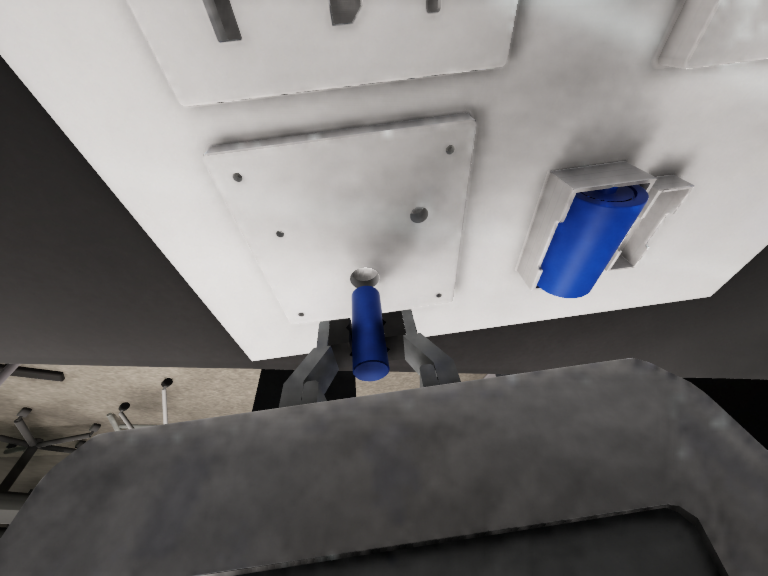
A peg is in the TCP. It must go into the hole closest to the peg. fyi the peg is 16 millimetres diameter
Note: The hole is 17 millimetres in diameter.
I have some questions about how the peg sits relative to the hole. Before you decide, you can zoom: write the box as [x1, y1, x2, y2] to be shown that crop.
[280, 260, 440, 420]
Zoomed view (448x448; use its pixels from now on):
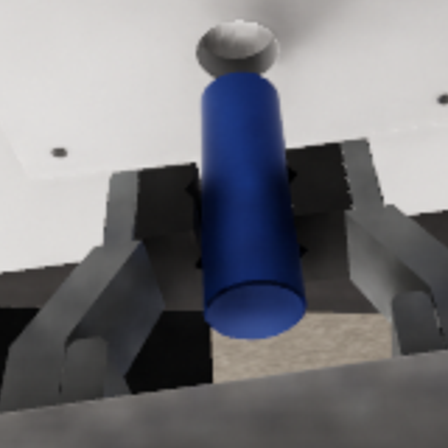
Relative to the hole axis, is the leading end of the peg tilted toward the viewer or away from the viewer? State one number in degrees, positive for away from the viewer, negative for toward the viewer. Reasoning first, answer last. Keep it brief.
If it were straight, the peg would be seen about 46° from end-on
It's seen about 42° from end-on
Its rear end leans 46 - 42 = 4° toward the viewer, so its leading end points away from the viewer
=> +4
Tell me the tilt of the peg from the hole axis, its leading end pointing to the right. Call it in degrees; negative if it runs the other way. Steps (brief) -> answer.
Leading end at (239, 100)
30 mm back along its center line: (248, 216)
If it were straight, that would be at (250, 224)
The difference has a component of 1.1 px to the left
At about 5.76 px/mm, that's 1.1 / 5.76 = 0.2 mm
Its rear end leans asin(0.2 / 30) = 0° that way
=> 0
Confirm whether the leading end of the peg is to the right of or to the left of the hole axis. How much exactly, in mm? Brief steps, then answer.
Leading end at (239, 100), hole at (237, 52)
Gap along the axis ≈ 12.0 mm
Pushed straight in, it lands at (236, 60)
Its miss has a component of 2.0 px to the left
Scale that way ≈ 4.72 px/mm
Offset = 2.0 / 4.72 = 0.4 mm
=> 0.4 mm left
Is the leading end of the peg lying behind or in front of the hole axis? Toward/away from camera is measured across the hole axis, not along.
behind
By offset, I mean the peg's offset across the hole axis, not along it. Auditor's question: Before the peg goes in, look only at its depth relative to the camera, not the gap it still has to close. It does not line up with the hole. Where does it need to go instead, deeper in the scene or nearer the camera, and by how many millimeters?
Nearer the camera, 2.1 mm
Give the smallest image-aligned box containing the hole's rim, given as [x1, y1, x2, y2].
[196, 21, 278, 81]
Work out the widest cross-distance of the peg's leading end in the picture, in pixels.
79
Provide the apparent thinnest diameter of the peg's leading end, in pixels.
58
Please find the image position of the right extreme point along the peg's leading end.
(279, 97)
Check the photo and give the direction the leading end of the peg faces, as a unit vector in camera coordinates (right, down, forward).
[-0.10, -0.65, 0.75]
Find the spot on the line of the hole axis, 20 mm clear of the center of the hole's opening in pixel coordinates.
(243, 122)
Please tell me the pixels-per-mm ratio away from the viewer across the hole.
3.5
